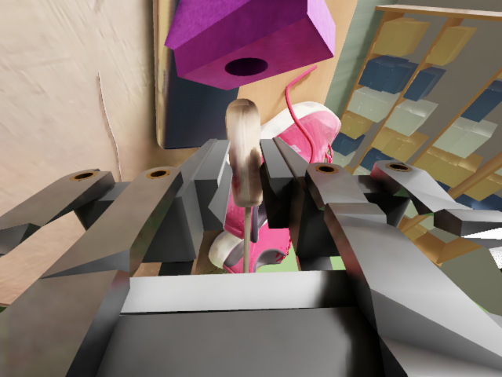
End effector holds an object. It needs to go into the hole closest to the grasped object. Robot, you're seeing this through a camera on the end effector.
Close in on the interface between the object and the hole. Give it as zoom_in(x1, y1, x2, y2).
zoom_in(130, 0, 380, 250)
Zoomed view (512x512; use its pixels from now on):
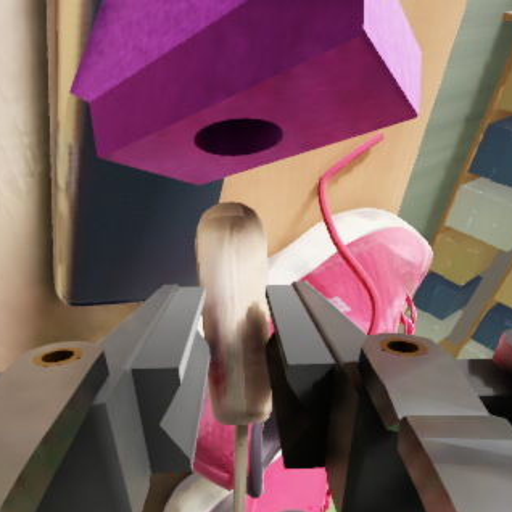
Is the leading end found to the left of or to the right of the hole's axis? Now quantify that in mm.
4.5 mm left
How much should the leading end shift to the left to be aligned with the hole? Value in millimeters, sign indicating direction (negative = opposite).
-4.5
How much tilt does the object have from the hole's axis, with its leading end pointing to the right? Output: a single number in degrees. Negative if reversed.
0
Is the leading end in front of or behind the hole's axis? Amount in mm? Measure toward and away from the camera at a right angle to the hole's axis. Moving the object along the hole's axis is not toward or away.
5.5 mm in front
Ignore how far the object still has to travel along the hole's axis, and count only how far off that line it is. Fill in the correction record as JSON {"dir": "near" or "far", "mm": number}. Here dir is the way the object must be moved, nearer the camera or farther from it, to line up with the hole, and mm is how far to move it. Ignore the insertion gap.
{"dir": "far", "mm": 5.5}
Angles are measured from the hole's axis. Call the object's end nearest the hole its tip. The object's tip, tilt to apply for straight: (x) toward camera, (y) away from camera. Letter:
x
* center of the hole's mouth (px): (238, 139)
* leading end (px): (228, 206)
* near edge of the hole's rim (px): (238, 118)
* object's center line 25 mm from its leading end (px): (234, 288)
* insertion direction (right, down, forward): [-0.07, -0.96, -0.25]
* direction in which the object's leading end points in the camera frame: [-0.06, -0.99, -0.13]
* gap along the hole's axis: 20.0 mm
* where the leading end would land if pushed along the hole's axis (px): (223, 132)
